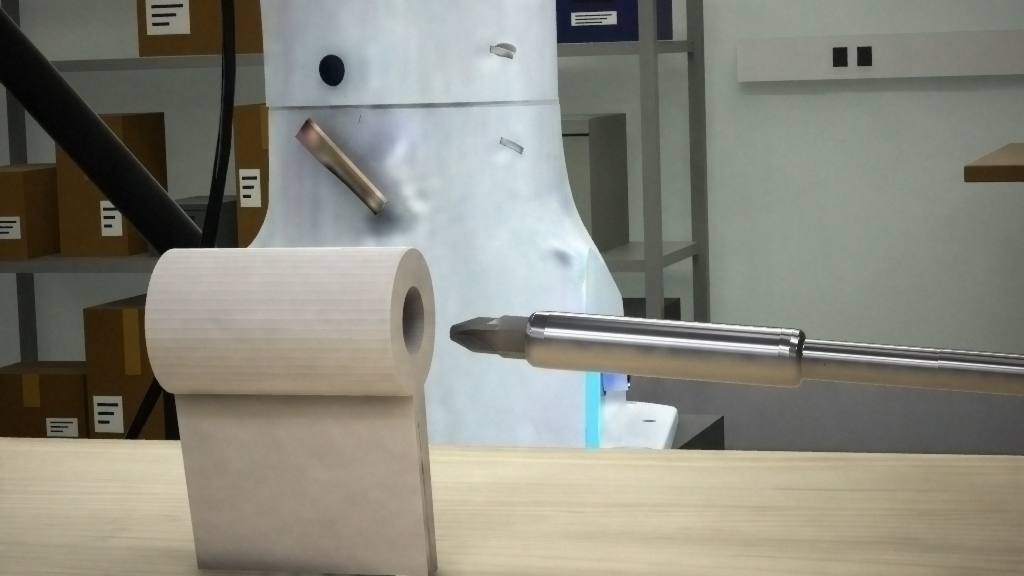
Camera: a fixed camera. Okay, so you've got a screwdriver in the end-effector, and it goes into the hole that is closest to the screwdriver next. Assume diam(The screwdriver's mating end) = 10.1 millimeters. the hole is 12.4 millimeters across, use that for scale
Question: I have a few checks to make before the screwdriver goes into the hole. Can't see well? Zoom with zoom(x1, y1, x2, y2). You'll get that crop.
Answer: zoom(320, 140, 640, 460)
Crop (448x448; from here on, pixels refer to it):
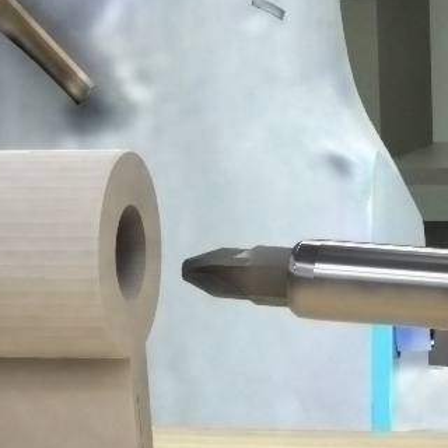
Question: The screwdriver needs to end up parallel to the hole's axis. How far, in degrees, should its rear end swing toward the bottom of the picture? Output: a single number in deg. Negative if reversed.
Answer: -4
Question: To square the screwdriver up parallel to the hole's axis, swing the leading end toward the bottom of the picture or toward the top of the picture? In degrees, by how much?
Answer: down, 4°
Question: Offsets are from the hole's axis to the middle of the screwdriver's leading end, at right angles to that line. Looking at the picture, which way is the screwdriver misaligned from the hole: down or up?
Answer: Down
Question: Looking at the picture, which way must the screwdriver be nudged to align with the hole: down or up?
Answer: Up
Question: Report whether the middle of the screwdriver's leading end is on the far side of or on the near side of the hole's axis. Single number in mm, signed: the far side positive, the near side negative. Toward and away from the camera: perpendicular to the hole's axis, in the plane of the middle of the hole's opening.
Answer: 0.0
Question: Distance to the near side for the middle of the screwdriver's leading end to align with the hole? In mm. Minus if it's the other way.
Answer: 0.0
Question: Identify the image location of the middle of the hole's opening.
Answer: (130, 253)
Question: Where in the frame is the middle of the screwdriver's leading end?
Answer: (183, 269)
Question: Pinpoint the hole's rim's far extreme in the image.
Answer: (146, 253)
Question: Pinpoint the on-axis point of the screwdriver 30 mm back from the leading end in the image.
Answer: (418, 287)
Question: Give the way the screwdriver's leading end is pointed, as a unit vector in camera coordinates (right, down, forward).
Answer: [-0.97, -0.07, 0.24]
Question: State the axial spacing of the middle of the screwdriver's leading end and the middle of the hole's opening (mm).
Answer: 7.0 mm
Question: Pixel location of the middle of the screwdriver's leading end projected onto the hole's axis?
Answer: (183, 253)
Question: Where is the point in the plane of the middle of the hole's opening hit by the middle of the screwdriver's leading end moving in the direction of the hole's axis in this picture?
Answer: (130, 269)
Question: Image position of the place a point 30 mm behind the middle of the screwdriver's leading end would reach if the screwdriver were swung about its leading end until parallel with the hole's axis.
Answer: (417, 270)
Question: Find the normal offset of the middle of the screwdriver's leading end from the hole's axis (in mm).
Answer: 2.0 mm
